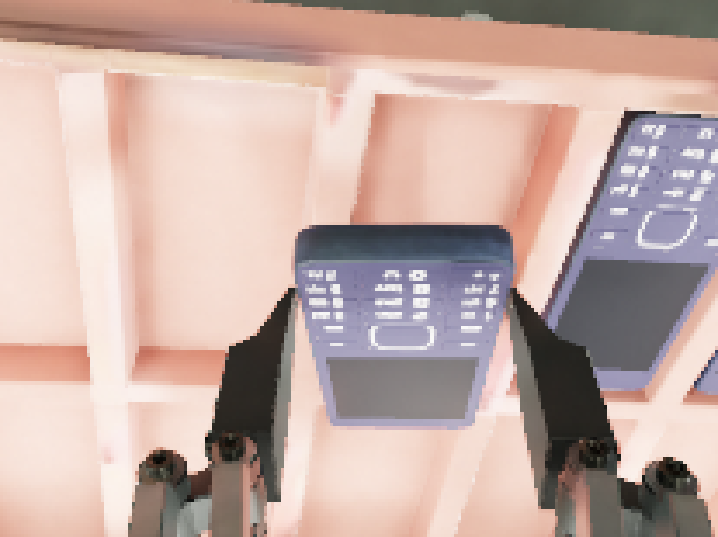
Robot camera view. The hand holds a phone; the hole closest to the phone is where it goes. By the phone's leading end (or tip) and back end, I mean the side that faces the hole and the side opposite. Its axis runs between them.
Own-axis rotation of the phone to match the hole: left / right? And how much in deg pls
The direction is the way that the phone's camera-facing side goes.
11 degrees right
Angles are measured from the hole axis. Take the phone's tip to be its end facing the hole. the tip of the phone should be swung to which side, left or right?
left
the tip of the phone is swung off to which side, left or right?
right
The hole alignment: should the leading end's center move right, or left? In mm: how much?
13 mm right
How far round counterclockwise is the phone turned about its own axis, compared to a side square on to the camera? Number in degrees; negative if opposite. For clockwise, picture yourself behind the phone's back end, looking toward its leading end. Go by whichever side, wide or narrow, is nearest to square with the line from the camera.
-1
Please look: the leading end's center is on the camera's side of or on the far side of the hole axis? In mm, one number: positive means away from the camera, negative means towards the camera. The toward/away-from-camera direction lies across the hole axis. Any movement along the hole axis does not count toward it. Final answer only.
-3
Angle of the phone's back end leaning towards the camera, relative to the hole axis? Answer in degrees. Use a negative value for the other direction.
-17
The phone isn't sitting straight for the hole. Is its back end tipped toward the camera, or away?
Away
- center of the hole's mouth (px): (432, 270)
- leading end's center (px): (401, 325)
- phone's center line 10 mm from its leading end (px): (401, 355)
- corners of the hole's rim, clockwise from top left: (371, 87), (587, 105), (474, 399), (317, 392)
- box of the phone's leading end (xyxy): [300, 217, 505, 395]
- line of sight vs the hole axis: 45 degrees
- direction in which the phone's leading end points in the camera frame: [0.03, -0.85, 0.53]
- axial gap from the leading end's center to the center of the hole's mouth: 25 mm
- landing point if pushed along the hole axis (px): (392, 271)
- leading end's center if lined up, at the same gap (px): (443, 324)
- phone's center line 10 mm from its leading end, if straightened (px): (404, 350)
